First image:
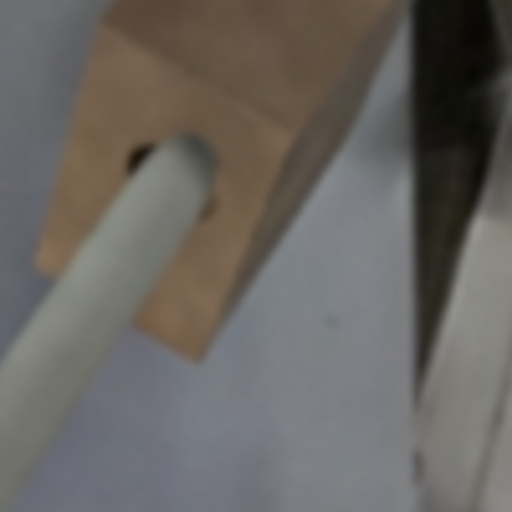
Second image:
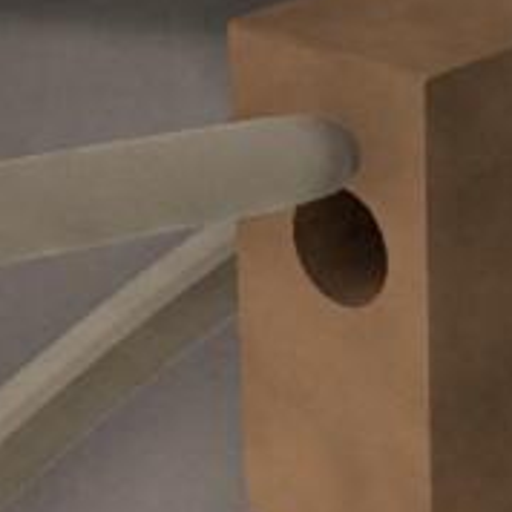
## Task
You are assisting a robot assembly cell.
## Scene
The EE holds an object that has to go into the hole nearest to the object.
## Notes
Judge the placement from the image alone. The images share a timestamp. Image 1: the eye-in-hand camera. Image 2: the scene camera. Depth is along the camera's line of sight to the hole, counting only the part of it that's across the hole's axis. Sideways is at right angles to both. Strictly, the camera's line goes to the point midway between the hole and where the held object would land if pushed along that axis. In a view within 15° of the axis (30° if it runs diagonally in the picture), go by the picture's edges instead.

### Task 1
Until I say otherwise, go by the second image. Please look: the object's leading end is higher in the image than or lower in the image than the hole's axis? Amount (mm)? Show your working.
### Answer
Leading end at (344, 151), hole at (339, 245)
Gap along the axis ≈ 0.7 mm
Pushed straight in, it lands at (350, 148)
Its miss has a component of 86.4 px toward the top of the picture
Scale that way ≈ 12.53 px/mm
Offset = 86.4 / 12.53 = 6.9 mm
=> higher, 6.9 mm

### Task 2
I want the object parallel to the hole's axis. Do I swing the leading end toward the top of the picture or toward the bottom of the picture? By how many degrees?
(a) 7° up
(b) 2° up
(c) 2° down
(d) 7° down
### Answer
a

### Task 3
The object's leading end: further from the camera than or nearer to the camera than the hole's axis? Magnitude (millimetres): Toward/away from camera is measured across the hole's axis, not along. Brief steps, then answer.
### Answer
The second image: leading end at (344, 151), hole at (339, 245)
The first image: leading end at (198, 147), hole at (171, 184)
Let g be the gap along the axis, d the offset away from the second image's camera, and s the offset downward in the second image
s ≈ -6.9 mm
In the second image it looks -3.2 mm out along the axis: 0.75 g + 0.67 d + 0.01 s = -3.2
In the first image it looks 0.0 mm across the axis (right is positive): -0.78 d + 0.62 s = 0.0
Solving: g = 0.7 mm, d = -5.5 mm
=> nearer, 5.5 mm

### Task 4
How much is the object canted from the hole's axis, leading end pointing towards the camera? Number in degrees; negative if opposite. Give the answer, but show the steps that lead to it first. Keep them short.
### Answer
If it were straight, the object would be seen about 48° from end-on
It's seen about 41° from end-on
Its rear end leans 48 - 41 = 7° nearer to the camera, so its leading end points further from the camera
=> -7
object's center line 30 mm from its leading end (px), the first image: (59, 354)
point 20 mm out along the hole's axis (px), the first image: (66, 328)
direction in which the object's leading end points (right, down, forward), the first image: [0.39, -0.57, 0.73]
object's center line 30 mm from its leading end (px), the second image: (75, 199)
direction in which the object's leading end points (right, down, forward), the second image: [0.55, -0.15, 0.82]
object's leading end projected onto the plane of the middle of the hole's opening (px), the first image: (202, 142)
